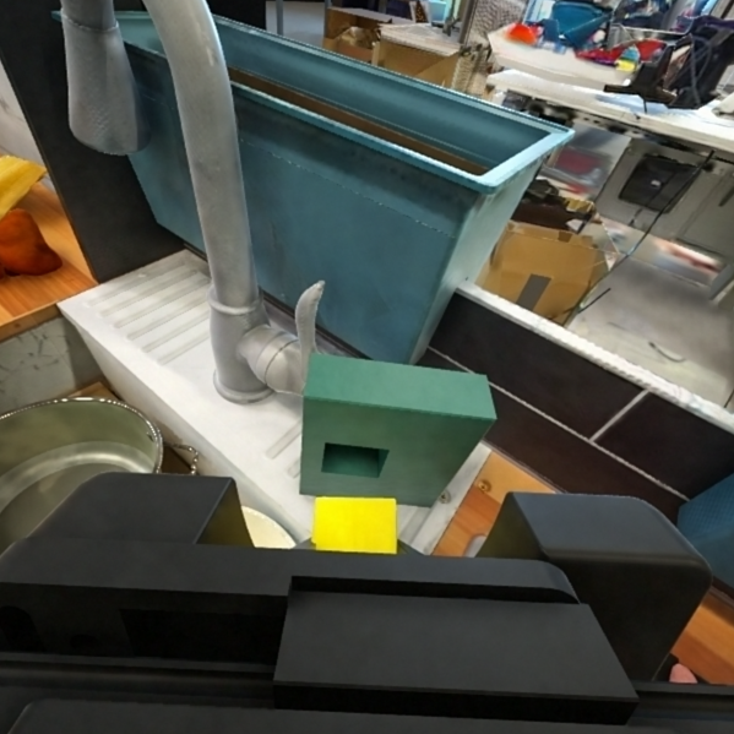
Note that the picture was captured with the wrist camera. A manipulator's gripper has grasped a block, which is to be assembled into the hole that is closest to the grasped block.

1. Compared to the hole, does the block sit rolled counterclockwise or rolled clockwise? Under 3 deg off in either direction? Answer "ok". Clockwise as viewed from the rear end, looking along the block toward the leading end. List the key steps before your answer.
Across its leading end, its midline runs from [322, 506] to [396, 508]
Matched to the hole, that would run from [322, 504] to [395, 510]
So it's rolled about 13° counterclockwise
=> Counterclockwise

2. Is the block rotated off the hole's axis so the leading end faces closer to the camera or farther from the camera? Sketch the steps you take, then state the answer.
Leading end at [359, 507]
10 mm back along its center line: [358, 535]
If it were straight, that would be at [357, 533]
The difference has a component of 1.3 px farther from the camera
At about 0.9 px/mm, that's 1.3 / 0.9 = 1.4 mm
Its rear end leans asin(1.4 / 10) = 8° that way, so its leading end points closer to the camera
=> Closer

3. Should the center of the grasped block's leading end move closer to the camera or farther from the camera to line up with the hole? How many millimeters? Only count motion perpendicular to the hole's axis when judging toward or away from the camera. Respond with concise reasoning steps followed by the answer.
Leading end at [359, 507], hole at [353, 461]
Gap along the axis ≈ 29.7 mm
Pushed straight in, it lands at [362, 441]
Its miss has a component of 20.9 px closer to the camera
Scale that way ≈ 1.07 px/mm
Offset = 20.9 / 1.07 = 19.5 mm
=> 19.5 mm farther

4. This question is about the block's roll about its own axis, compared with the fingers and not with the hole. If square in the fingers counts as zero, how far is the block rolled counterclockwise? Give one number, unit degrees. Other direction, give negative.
7

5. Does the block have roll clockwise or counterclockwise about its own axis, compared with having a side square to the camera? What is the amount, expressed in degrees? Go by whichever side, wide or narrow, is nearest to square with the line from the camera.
6 deg counterclockwise

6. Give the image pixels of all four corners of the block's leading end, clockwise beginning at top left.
[315, 497], [395, 498], [396, 516], [328, 514]

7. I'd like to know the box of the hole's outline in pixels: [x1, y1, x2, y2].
[321, 442, 389, 478]

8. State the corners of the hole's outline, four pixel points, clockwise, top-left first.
[325, 442], [389, 449], [378, 478], [321, 472]

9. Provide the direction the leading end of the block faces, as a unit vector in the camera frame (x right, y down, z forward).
[0.04, -0.82, 0.57]

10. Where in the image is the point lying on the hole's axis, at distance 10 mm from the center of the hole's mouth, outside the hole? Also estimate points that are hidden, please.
[352, 481]
